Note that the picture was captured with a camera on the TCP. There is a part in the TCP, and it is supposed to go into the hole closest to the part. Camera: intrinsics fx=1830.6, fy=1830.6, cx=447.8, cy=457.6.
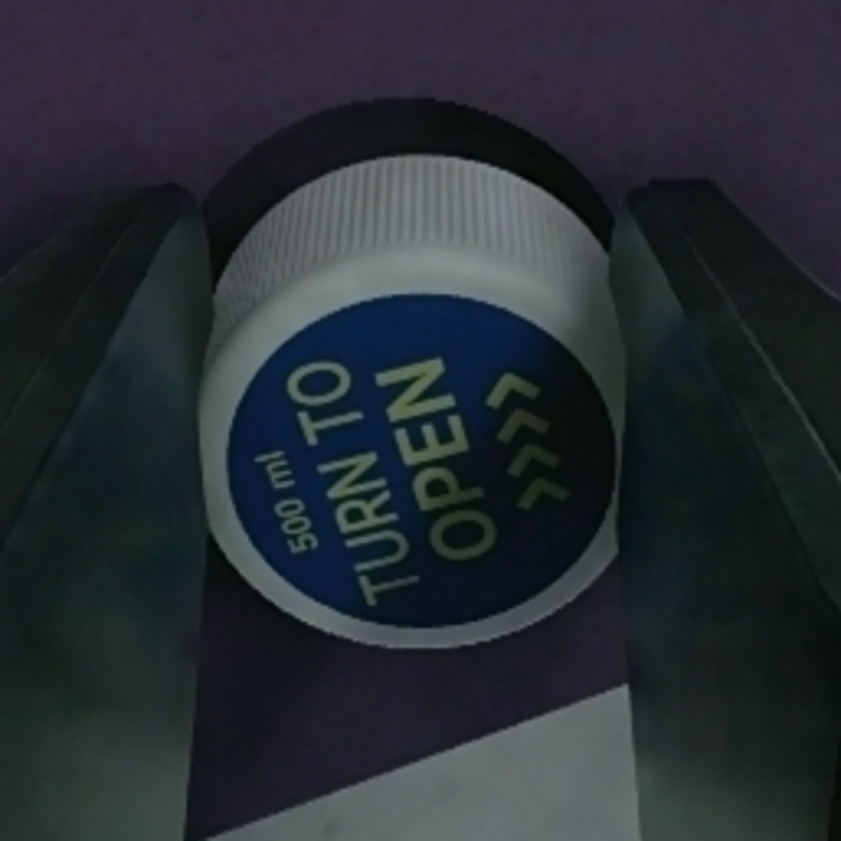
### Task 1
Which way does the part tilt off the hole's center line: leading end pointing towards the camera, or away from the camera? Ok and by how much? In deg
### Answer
Towards, 6 degrees
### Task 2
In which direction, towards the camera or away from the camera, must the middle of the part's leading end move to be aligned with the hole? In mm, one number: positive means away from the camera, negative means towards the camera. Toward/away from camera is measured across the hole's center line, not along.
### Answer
-0.2
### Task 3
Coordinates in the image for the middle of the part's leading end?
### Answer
(420, 354)
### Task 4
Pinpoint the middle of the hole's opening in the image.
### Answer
(404, 331)
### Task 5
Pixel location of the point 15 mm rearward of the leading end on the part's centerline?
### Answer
(421, 462)
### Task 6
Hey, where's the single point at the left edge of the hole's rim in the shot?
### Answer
(167, 327)
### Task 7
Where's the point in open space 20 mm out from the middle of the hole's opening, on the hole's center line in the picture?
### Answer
(401, 441)
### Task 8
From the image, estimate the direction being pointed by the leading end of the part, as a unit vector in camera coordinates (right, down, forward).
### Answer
[-0.02, -0.51, 0.86]
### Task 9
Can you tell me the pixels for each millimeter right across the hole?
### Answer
13.7
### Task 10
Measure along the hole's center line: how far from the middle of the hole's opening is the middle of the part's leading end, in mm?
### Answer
4.1 mm
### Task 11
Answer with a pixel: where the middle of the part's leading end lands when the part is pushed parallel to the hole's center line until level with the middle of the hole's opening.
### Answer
(420, 334)
